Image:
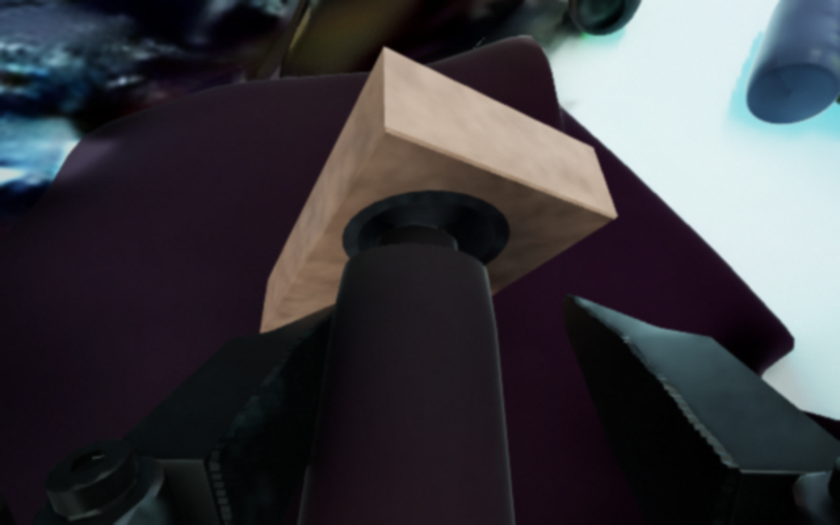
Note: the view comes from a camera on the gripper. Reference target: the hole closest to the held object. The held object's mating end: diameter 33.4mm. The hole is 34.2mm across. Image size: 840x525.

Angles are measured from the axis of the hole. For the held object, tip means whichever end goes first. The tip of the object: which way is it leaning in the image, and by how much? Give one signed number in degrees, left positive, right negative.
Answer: -4°
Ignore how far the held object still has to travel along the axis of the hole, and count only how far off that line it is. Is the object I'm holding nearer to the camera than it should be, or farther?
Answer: It's nearer than it should be.
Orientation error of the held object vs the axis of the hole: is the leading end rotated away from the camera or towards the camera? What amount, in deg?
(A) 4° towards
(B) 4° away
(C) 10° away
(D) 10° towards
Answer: A
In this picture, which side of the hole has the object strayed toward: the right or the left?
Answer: It has strayed toward the left.
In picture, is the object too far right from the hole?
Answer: No
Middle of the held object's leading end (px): (416, 242)
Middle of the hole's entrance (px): (426, 243)
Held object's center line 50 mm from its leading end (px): (409, 485)
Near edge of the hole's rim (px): (424, 201)
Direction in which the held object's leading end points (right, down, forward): [0.02, -0.90, 0.43]
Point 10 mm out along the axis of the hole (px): (428, 279)
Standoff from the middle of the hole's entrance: 3.0 mm
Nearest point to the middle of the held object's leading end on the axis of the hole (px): (426, 254)
